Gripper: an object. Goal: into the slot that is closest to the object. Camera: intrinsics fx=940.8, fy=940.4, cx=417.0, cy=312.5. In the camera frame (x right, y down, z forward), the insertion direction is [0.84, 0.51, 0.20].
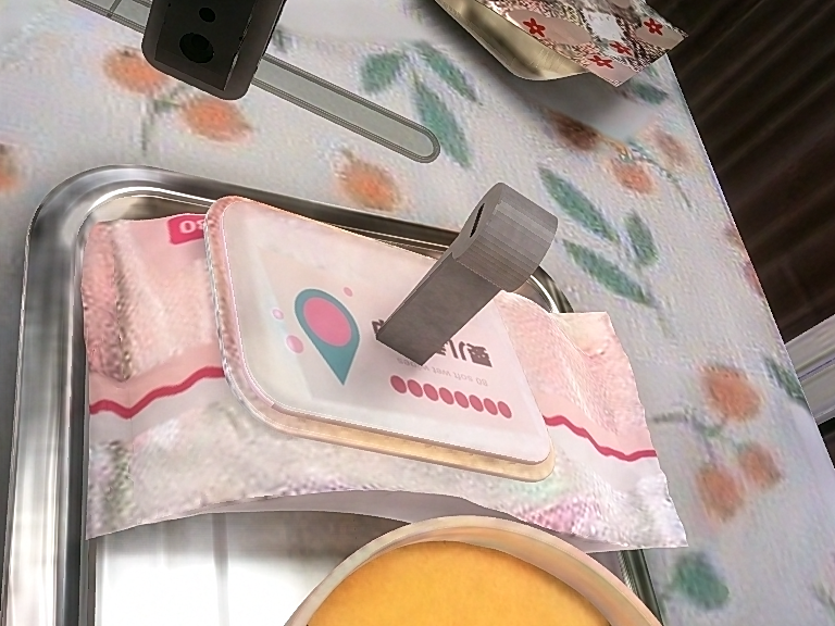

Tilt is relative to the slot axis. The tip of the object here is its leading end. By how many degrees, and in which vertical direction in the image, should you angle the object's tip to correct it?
8° down

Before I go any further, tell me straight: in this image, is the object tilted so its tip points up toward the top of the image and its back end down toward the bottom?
Yes

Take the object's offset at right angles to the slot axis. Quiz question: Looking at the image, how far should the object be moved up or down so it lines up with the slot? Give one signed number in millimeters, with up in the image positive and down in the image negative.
-8 mm

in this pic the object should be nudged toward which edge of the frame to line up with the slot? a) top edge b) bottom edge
b

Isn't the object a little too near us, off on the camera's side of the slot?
Yes

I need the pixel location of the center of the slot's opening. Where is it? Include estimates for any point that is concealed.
(477, 220)

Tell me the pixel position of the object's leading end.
(439, 152)

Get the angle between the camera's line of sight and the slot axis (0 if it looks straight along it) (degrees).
78 deg

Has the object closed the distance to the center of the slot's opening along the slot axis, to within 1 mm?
no

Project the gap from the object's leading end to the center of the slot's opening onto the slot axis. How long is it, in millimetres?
16 mm

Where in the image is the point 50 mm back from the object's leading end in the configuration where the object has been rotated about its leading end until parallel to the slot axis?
(239, 23)

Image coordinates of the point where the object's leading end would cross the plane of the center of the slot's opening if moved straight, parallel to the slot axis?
(498, 191)
